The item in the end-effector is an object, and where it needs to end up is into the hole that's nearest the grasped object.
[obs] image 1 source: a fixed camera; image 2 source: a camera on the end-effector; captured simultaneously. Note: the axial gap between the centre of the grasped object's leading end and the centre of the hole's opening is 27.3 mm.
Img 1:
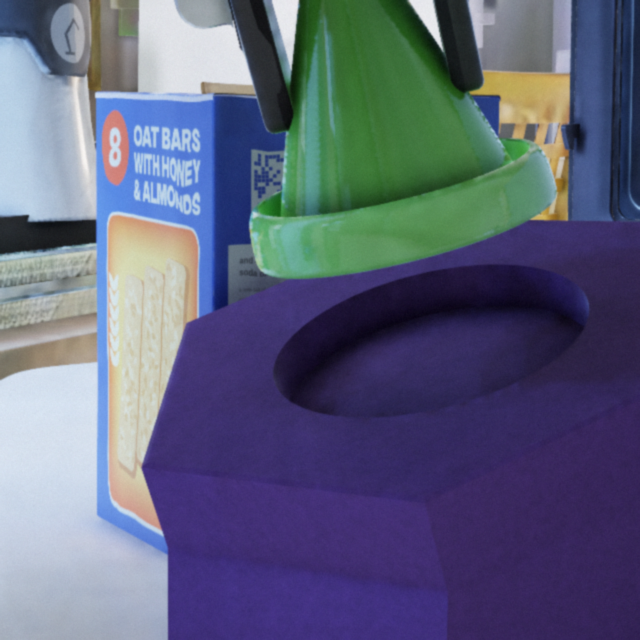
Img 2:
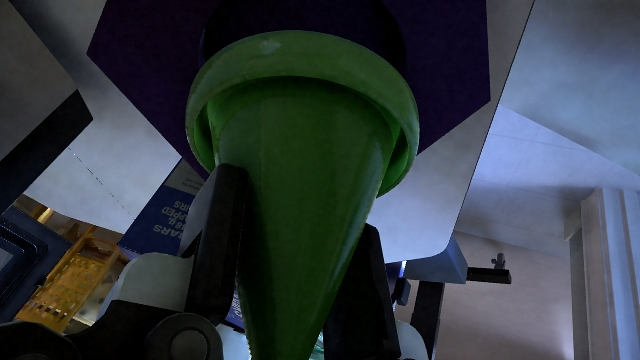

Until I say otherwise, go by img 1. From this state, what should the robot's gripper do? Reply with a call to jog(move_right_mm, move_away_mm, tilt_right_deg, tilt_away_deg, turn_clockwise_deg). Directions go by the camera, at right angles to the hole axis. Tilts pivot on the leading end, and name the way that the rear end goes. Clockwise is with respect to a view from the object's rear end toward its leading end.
jog(-0.9, 1.0, 0, -11, 0)
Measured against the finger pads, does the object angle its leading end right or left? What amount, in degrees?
1 degree right
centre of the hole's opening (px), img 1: (429, 336)
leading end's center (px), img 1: (407, 231)
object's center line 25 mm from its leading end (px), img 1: (381, 126)
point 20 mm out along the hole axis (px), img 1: (410, 259)
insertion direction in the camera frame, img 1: [0.24, 0.88, 0.40]
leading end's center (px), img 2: (304, 124)
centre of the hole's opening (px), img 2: (304, 80)
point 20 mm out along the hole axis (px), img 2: (304, 113)
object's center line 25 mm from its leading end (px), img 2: (297, 191)
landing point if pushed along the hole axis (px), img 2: (303, 76)
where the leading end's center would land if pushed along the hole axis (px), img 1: (433, 336)
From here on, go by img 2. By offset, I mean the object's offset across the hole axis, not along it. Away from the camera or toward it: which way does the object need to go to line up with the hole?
away
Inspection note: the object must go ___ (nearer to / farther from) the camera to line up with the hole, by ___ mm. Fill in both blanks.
Farther from, 1.4 mm
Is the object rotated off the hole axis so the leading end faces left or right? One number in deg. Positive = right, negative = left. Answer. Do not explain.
+5
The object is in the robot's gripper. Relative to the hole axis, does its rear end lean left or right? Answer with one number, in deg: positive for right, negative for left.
-5
